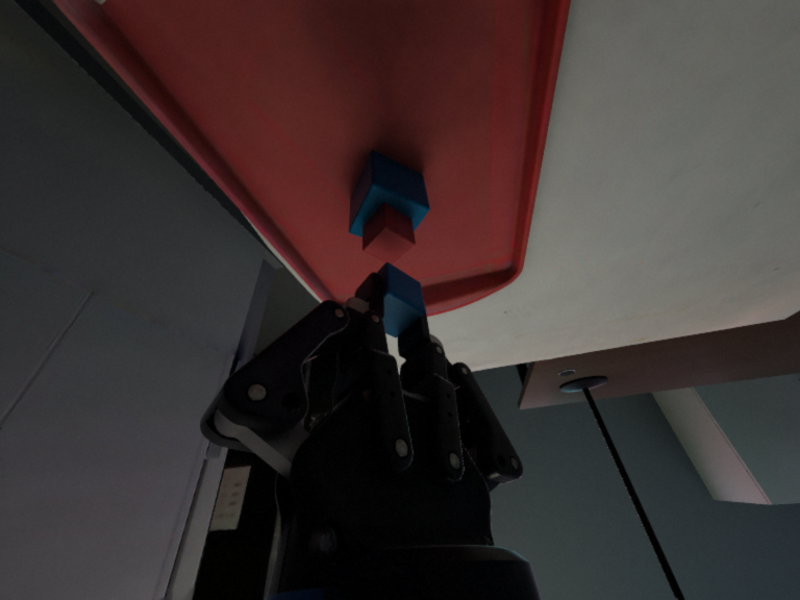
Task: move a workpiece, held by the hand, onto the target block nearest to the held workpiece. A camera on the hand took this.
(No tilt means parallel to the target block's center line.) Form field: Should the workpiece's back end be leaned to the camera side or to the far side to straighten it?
The back end should be leaned 13° to the far side.
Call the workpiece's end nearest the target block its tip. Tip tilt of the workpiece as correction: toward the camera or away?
As correction, the tip should be tilted 13° toward the camera.
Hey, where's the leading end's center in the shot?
(390, 286)
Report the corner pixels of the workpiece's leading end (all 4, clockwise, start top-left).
(386, 260), (421, 282), (394, 308), (360, 289)
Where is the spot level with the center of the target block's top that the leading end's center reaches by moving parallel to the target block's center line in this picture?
(388, 248)
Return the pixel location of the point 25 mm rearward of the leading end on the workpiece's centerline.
(392, 312)
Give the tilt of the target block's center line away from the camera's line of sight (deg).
44°
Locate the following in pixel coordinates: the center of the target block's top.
(388, 248)
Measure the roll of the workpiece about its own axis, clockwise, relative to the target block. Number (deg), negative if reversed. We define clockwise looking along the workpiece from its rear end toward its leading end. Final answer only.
0
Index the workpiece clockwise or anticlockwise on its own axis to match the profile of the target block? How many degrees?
0°
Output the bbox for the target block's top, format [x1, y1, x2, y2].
[361, 226, 416, 266]
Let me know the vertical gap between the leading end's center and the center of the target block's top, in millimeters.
35 mm
